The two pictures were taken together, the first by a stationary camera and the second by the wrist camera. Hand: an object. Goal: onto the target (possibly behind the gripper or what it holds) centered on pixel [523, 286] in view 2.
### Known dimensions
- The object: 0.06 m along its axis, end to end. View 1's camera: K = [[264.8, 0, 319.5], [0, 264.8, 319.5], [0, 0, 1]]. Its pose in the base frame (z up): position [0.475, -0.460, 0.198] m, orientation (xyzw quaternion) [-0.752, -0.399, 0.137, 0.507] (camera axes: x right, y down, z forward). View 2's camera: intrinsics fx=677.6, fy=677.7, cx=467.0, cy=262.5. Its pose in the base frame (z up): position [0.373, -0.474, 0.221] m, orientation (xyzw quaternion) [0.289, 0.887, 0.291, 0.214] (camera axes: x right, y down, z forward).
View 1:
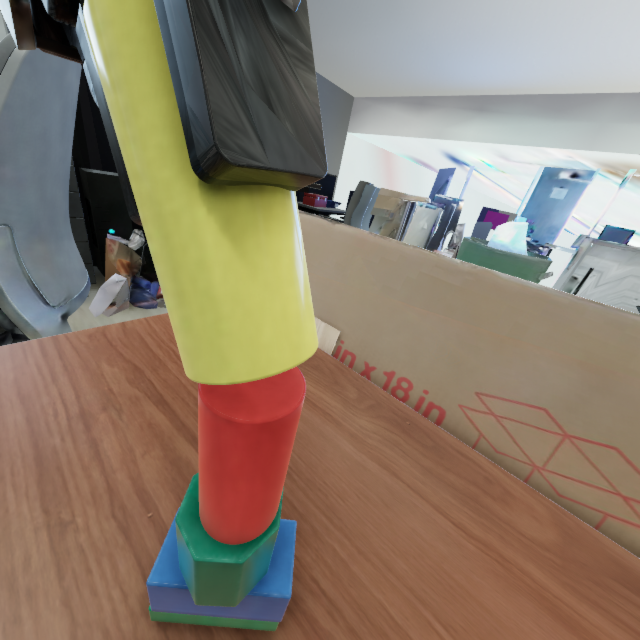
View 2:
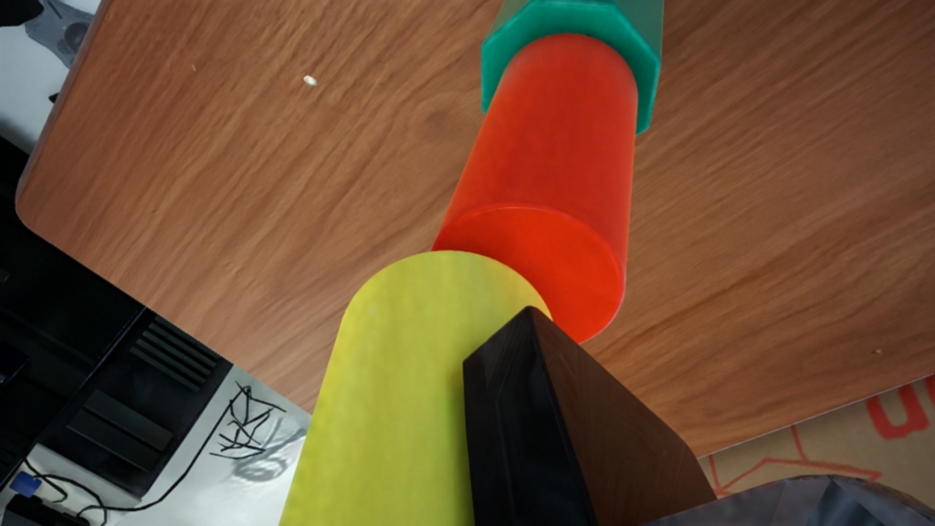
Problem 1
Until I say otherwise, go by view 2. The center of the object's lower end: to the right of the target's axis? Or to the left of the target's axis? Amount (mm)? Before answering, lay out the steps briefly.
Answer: Leading end at (447, 349), target at (523, 286)
Gap along the axis ≈ 14.4 mm
Pushed straight on, it lands at (469, 280)
Its miss has a component of 52.9 px left
Scale that way ≈ 6.58 px/mm
Offset = 52.9 / 6.58 = 8.0 mm
Answer: left, 8.0 mm

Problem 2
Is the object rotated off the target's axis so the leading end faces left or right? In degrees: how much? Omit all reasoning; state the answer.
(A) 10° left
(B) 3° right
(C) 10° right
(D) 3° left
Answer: A

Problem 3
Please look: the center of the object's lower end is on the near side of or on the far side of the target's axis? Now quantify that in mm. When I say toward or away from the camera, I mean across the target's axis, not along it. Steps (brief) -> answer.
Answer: View 2: leading end at (447, 349), target at (523, 286)
View 1: leading end at (255, 355), target at (255, 379)
Let g be the gap along the axis, d the offset away from view 2's camera, and s the offset to the right in view 2
s ≈ -8.0 mm
In view 2 it looks 10.8 mm out along the axis: 0.68 g + 0.73 d + 0.04 s = 10.8
In view 1 it looks 5.4 mm out along the axis: 0.75 g - 0.19 d + 0.63 s = 5.4
Solving: g = 14.4 mm, d = 1.8 mm
Answer: far side, 1.8 mm

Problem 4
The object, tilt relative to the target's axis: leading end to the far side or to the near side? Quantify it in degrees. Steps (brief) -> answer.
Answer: If it were straight, the object would be seen about 50° from end-on
It's seen about 29° from end-on
Its rear end leans 50 - 29 = 21° to the near side, so its leading end points to the far side
Answer: far side, 21°
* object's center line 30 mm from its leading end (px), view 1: (228, 220)
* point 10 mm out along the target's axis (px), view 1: (258, 350)
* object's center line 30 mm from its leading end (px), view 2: (450, 503)
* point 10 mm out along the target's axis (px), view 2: (512, 333)
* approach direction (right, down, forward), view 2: [0.21, -0.64, 0.74]
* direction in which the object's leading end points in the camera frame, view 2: [-0.04, -0.38, 0.93]
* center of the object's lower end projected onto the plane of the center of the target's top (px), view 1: (250, 400)

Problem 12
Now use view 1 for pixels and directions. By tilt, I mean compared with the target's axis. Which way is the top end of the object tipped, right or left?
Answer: It's tipped left.

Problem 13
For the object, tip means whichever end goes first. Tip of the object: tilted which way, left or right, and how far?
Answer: 17° to the right
